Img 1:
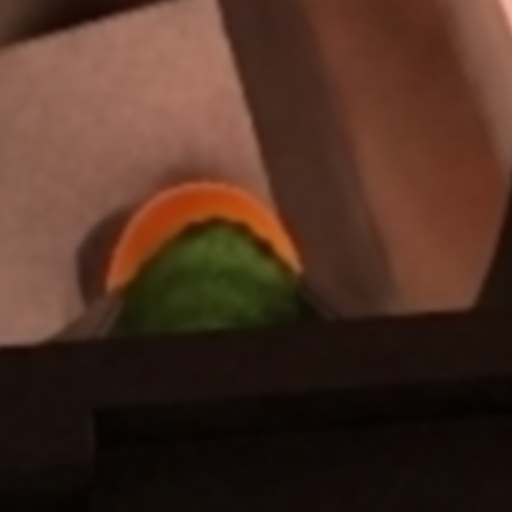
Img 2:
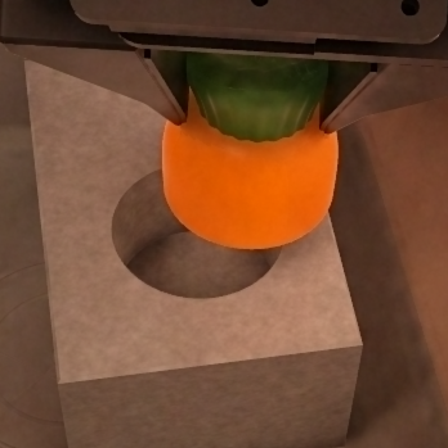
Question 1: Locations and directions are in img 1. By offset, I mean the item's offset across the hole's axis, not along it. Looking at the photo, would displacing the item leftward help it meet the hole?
Yes

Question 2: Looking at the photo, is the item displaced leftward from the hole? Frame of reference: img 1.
No

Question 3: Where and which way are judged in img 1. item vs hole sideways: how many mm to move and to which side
10.1 mm, left

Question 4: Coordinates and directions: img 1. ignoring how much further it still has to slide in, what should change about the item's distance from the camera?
make it farther

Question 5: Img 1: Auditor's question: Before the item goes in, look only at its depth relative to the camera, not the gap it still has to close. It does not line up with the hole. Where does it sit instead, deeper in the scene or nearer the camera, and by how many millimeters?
Nearer the camera, 5.9 mm

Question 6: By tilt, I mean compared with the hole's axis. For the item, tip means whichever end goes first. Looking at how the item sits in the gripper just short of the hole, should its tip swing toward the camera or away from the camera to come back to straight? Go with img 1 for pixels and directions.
Its tip should swing 5° toward the camera.

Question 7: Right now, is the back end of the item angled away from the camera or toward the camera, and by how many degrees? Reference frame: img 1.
Toward the camera, 5 degrees

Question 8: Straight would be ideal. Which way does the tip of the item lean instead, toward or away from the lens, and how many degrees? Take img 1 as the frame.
Away from the lens, 5°
